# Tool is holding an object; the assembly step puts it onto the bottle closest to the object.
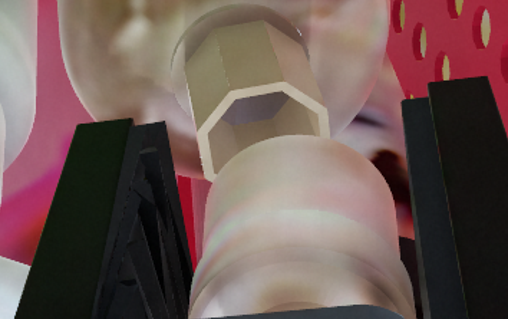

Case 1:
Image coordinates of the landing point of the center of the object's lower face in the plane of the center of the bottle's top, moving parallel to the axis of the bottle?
(269, 121)
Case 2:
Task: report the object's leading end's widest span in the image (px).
191 px
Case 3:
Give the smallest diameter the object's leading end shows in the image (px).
160 px
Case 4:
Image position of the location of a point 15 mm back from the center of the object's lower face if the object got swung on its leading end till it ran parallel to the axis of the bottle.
(321, 288)
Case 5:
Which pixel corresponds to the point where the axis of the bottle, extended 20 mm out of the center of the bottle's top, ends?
(287, 219)
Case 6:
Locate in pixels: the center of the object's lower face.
(299, 218)
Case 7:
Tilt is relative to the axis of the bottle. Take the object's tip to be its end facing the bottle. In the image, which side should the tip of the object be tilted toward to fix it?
Left
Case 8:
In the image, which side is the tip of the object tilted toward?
Right
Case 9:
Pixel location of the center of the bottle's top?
(265, 144)
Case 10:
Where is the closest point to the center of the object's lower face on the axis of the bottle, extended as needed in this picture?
(294, 243)
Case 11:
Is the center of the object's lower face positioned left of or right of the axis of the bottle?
right
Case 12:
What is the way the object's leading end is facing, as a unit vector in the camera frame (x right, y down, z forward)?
[0.10, -0.49, 0.86]
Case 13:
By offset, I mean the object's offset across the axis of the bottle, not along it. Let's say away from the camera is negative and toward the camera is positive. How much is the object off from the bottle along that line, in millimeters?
+3.5 mm
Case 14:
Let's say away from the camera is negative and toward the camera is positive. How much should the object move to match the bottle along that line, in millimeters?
-3.5 mm
